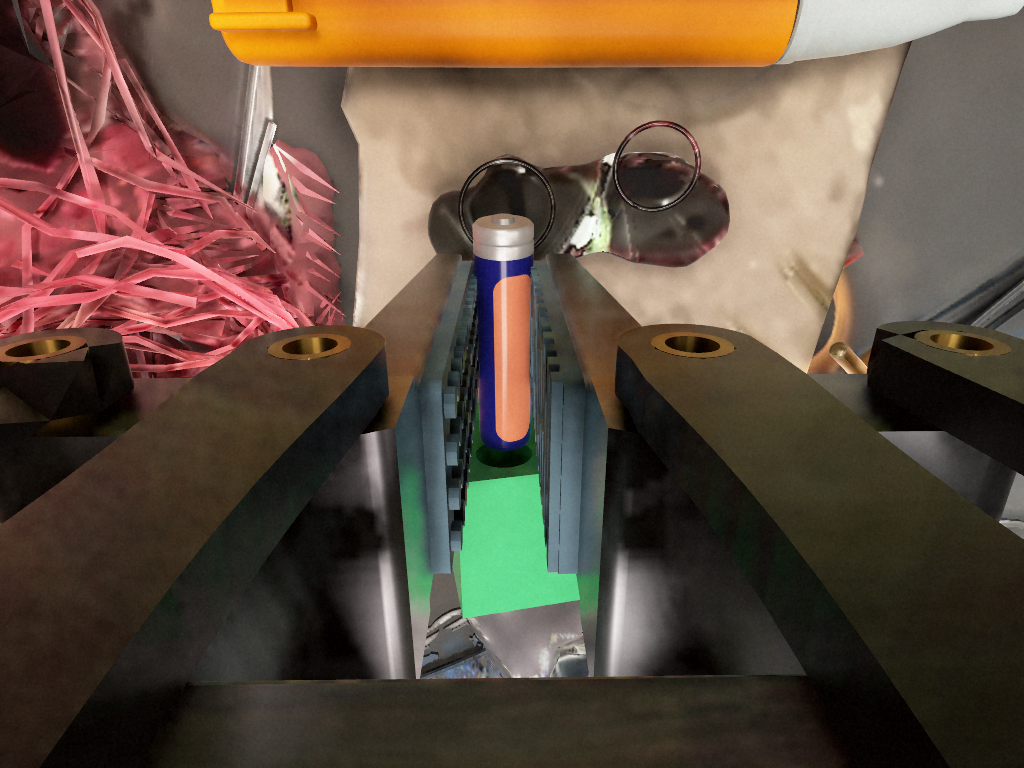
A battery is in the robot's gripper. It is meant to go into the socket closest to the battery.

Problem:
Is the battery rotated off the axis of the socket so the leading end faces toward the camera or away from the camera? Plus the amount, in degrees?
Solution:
Away, 8°
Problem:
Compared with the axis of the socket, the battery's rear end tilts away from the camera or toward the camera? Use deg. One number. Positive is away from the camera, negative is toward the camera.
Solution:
-8
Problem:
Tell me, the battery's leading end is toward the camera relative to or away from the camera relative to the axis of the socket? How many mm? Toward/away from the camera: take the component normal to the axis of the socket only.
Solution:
Away, 2.3 mm
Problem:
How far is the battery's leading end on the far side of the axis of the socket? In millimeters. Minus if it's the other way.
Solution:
2.3
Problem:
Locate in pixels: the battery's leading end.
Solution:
(505, 437)
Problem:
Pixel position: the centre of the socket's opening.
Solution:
(503, 453)
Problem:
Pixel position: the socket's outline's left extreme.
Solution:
(475, 454)
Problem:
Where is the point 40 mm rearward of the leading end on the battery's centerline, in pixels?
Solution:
(503, 242)
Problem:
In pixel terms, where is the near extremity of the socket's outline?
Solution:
(504, 467)
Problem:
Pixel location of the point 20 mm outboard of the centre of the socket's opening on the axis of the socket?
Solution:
(502, 359)
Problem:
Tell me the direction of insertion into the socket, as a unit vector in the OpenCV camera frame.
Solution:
[0.01, 0.93, 0.37]
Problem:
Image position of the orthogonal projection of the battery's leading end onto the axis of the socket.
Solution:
(503, 442)
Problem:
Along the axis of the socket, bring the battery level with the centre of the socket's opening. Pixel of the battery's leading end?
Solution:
(505, 448)
